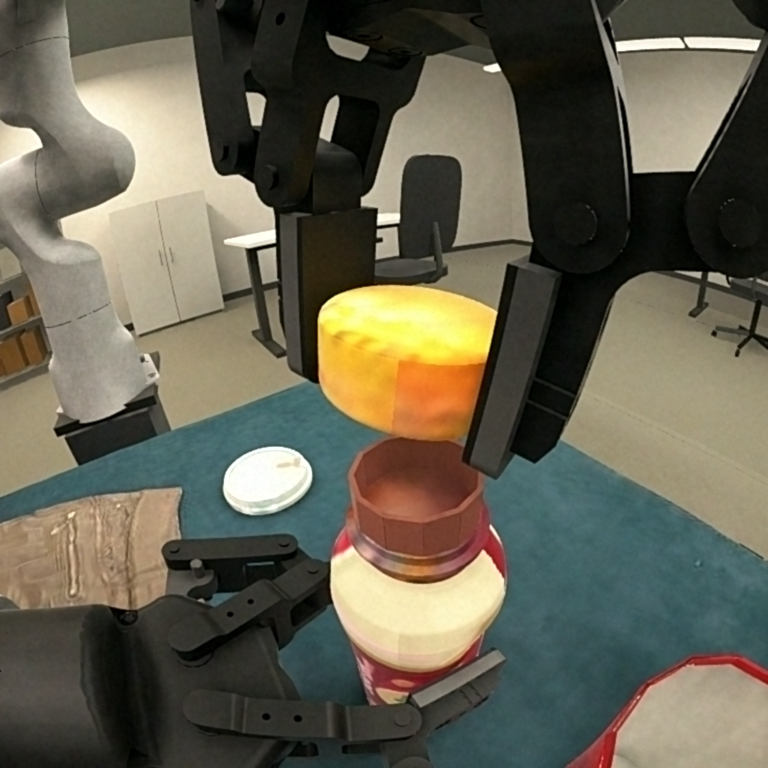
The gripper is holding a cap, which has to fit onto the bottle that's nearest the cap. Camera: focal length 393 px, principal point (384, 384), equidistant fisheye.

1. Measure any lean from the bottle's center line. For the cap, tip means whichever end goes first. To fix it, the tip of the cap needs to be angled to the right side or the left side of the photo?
It needs to be angled to the right side.
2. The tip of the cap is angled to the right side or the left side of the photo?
It is angled to the left side.
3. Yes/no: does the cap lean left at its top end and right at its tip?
no
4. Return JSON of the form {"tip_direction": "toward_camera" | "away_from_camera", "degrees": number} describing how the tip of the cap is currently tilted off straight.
{"tip_direction": "away_from_camera", "degrees": 4}
